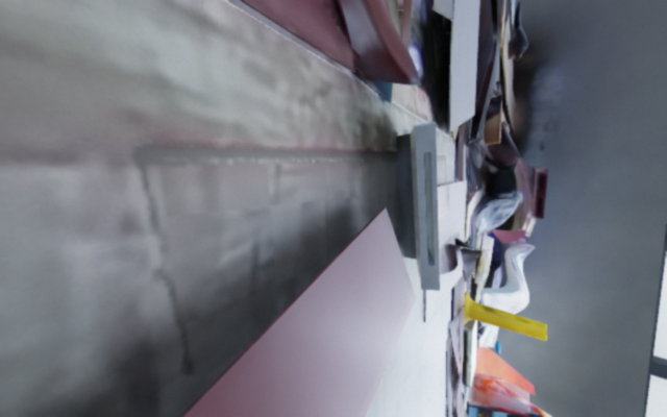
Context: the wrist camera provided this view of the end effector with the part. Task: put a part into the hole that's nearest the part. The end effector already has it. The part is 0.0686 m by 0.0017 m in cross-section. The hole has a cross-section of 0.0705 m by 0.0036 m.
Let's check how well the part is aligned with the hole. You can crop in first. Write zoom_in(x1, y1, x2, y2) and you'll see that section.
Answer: zoom_in(260, 27, 650, 417)
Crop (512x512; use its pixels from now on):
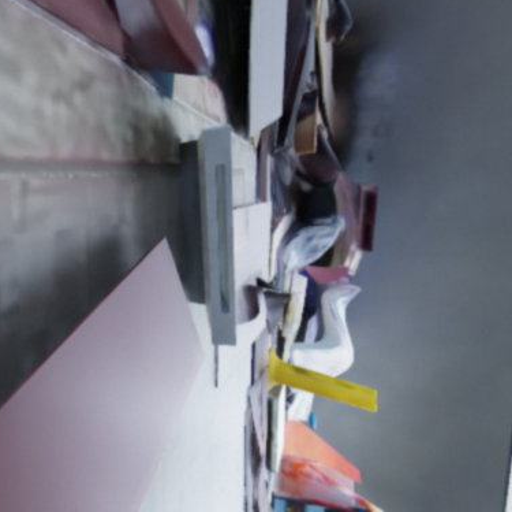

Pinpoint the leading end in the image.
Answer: [185, 299]

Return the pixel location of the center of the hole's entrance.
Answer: [222, 243]

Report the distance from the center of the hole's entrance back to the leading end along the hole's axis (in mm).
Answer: 7

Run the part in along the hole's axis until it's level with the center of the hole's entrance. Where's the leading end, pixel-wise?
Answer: [185, 293]

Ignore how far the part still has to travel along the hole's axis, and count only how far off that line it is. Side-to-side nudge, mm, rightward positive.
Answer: 21 mm

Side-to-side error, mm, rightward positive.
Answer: -21 mm

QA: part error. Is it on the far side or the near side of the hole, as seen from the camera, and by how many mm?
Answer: Far side, 22 mm

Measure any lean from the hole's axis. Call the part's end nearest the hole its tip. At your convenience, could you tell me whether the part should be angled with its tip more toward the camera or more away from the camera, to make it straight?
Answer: Away

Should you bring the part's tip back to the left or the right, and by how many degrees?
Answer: The left, 23°

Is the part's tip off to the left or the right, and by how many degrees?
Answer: The right, 23°

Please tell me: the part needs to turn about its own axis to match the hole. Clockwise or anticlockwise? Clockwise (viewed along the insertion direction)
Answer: Clockwise

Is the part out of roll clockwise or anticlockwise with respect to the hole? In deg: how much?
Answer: 11° anticlockwise
